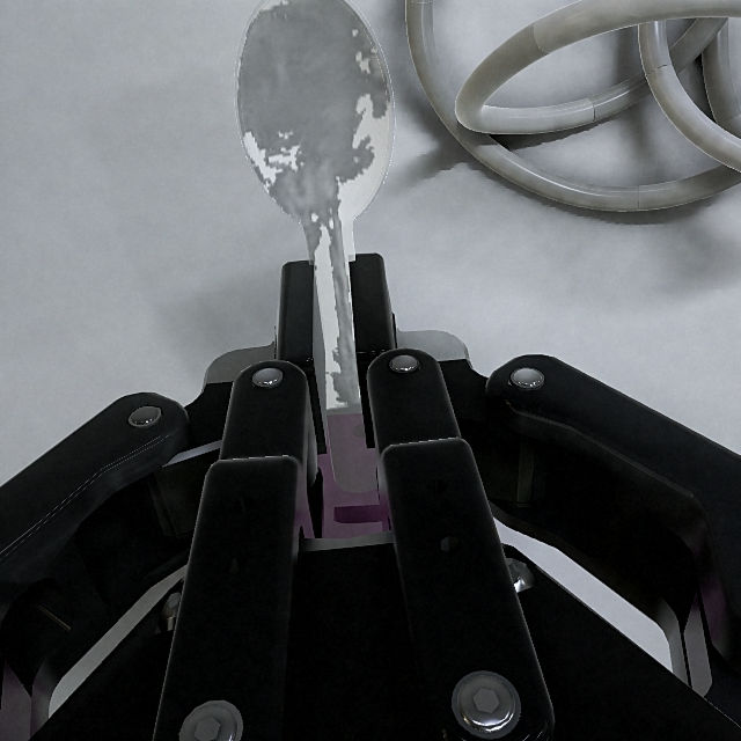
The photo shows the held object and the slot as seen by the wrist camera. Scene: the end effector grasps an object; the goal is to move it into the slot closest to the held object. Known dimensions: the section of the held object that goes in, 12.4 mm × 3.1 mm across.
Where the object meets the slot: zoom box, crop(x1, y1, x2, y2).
crop(250, 350, 460, 560)
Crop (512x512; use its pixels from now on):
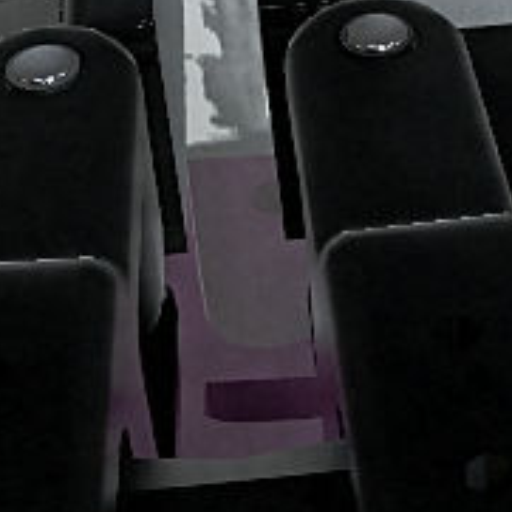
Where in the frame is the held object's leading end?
(268, 341)
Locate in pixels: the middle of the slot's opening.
(275, 399)
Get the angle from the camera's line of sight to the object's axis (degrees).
42 degrees
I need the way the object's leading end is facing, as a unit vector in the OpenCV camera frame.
[0.07, 0.78, 0.62]
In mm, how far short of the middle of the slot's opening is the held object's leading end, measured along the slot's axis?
6.8 mm
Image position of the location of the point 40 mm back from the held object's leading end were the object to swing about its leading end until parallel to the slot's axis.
(234, 45)
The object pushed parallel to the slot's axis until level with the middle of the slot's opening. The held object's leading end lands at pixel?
(273, 384)
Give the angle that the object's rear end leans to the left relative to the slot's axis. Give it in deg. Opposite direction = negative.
0
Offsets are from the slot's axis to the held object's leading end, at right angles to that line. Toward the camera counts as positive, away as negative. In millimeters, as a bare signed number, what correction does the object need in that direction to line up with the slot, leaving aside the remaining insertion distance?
2.2
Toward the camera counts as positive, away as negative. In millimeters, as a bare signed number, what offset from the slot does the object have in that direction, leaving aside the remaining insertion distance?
-2.2
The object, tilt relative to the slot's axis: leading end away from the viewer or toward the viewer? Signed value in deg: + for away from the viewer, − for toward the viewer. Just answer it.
1
